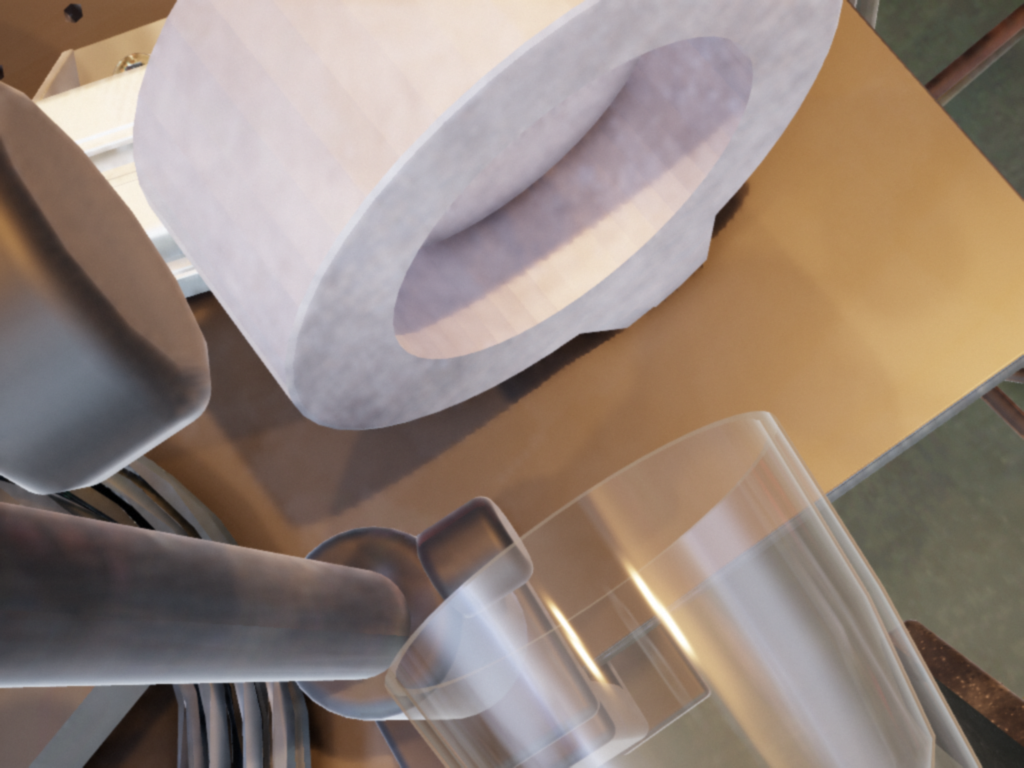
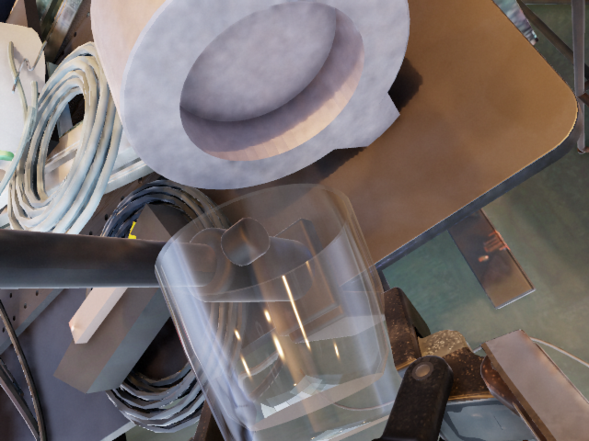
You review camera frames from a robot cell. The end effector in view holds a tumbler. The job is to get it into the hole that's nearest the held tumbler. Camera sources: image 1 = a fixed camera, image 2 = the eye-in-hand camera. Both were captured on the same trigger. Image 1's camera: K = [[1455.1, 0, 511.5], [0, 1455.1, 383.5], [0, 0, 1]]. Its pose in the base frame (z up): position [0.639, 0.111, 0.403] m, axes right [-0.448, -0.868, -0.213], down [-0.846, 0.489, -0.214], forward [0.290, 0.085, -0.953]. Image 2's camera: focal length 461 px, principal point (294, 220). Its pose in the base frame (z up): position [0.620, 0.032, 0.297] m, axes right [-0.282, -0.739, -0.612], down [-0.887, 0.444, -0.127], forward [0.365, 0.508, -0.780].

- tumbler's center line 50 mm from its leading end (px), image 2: (307, 374)

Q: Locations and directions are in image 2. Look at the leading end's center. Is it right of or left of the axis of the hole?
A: left

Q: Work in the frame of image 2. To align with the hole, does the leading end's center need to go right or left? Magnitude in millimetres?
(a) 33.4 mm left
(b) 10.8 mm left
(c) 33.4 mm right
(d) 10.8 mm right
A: c

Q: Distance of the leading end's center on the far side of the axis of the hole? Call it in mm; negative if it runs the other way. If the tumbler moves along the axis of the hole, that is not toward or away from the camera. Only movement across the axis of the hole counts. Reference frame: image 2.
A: 14.5

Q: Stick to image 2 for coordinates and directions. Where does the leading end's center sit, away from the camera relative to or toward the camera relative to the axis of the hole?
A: away
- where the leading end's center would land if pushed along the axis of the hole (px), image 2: (215, 151)

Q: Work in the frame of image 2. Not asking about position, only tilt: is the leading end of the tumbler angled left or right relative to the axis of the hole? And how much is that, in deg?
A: right, 3°
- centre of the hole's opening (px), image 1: (577, 209)
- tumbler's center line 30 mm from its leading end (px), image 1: (694, 713)
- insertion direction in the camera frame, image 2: [-0.41, -0.80, 0.45]
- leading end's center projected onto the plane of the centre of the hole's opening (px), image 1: (412, 334)
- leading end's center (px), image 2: (258, 246)
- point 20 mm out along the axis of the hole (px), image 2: (297, 129)
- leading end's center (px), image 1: (586, 559)
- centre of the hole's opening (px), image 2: (276, 93)
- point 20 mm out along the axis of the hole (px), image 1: (648, 292)

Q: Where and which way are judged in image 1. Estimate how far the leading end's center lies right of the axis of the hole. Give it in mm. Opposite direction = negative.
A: -36.2

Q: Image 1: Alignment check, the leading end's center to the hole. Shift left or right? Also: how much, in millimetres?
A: right, 36.2 mm
